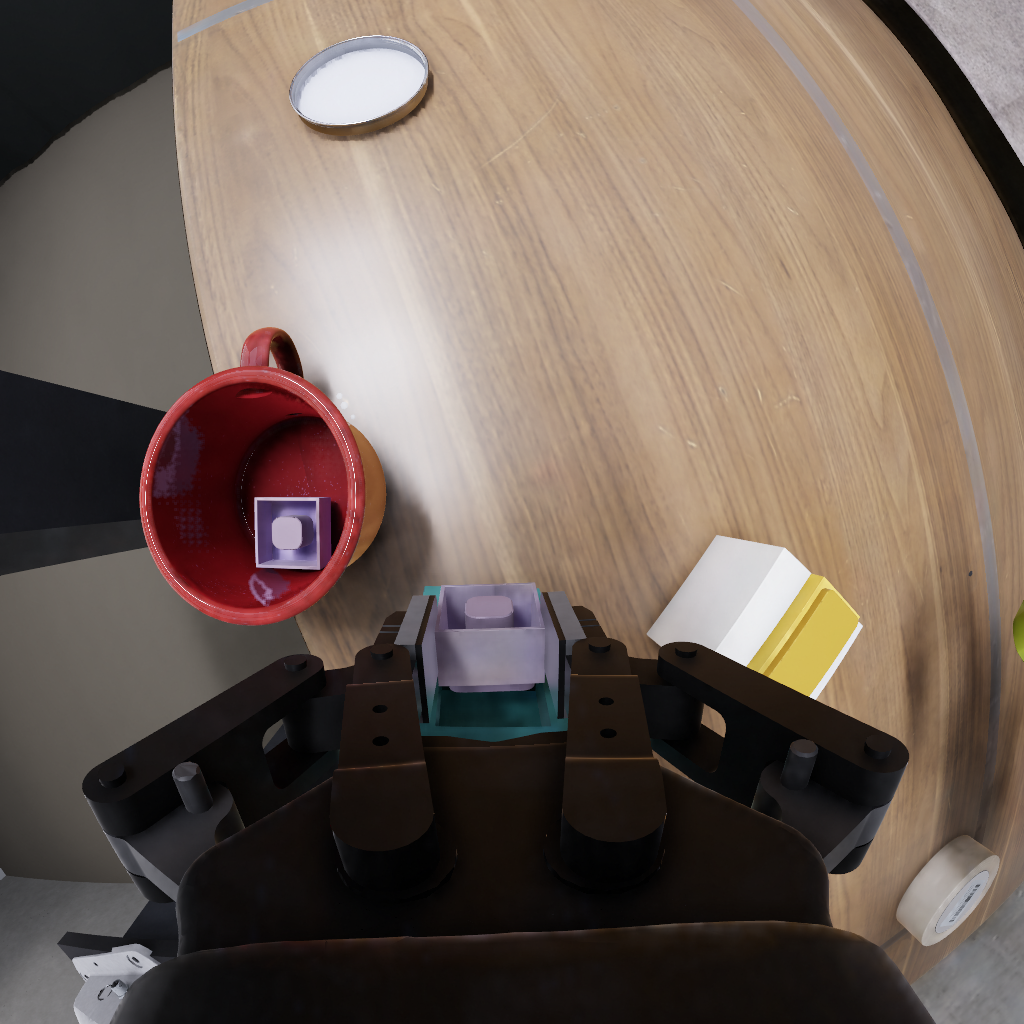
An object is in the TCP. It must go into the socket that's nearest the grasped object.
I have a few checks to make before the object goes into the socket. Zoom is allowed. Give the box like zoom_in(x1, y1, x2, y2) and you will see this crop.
zoom_in(380, 560, 570, 750)
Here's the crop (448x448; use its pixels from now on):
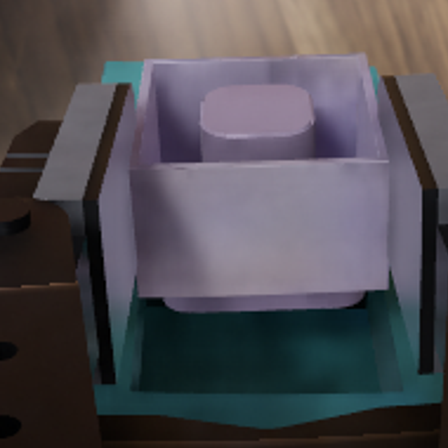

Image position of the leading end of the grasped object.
(262, 256)

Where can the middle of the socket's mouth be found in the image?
(262, 309)

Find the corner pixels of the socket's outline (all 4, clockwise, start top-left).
(143, 235), (373, 237), (404, 392), (130, 391)

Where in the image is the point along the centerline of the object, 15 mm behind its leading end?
(259, 164)

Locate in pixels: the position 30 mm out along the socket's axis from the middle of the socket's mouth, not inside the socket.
(270, 129)

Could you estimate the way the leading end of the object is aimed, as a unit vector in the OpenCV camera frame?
[0.01, 0.96, 0.29]

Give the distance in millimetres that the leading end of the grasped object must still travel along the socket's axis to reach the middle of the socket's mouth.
8 mm

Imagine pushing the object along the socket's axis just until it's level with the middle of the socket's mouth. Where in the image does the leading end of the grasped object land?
(260, 298)

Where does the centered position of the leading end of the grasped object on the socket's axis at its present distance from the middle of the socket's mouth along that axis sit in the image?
(264, 267)

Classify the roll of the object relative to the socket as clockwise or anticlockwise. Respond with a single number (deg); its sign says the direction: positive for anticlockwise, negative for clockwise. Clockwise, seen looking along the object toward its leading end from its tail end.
-0.9

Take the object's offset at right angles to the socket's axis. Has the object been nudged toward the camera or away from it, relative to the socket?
Away from it

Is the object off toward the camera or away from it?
away

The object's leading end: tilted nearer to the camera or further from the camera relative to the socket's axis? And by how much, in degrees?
2.3° nearer

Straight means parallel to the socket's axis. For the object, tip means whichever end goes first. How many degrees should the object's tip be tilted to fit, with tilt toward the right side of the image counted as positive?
-3.7°
